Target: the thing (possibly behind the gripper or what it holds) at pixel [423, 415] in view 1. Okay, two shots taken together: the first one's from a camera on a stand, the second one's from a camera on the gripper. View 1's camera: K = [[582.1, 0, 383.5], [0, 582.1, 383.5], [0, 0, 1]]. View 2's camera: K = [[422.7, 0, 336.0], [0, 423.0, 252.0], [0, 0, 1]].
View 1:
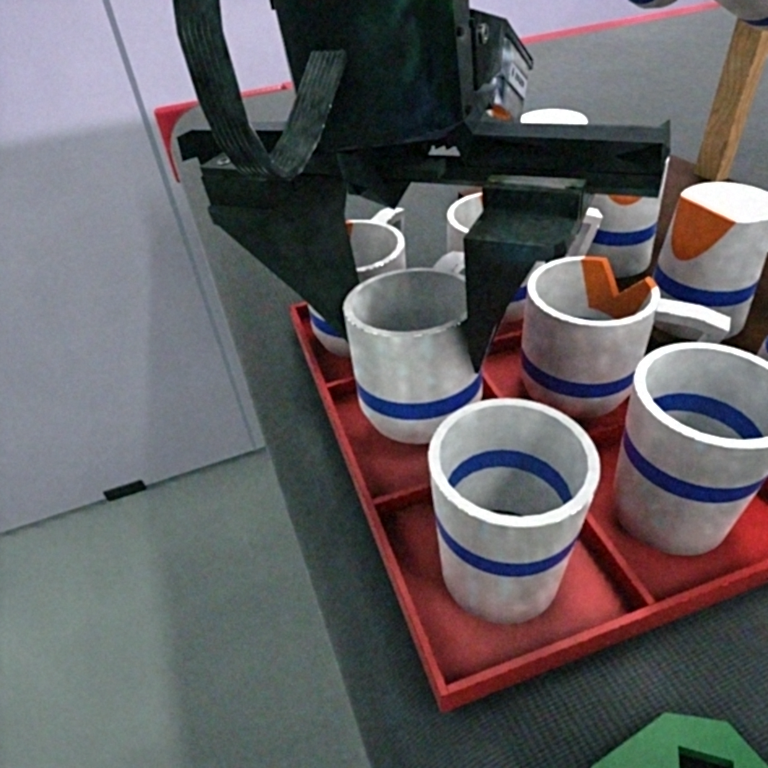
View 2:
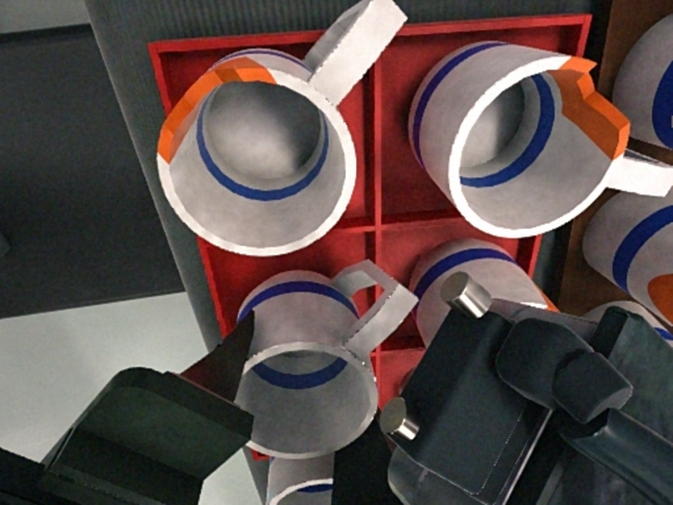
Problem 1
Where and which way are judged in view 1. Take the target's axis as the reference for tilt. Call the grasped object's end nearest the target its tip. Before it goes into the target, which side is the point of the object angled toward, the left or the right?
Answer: It's angled toward the right.
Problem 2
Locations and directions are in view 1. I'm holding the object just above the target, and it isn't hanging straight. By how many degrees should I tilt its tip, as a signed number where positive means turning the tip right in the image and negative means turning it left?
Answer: -2.1°
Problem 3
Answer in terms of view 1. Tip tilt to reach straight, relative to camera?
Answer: 4.7° away from the camera.
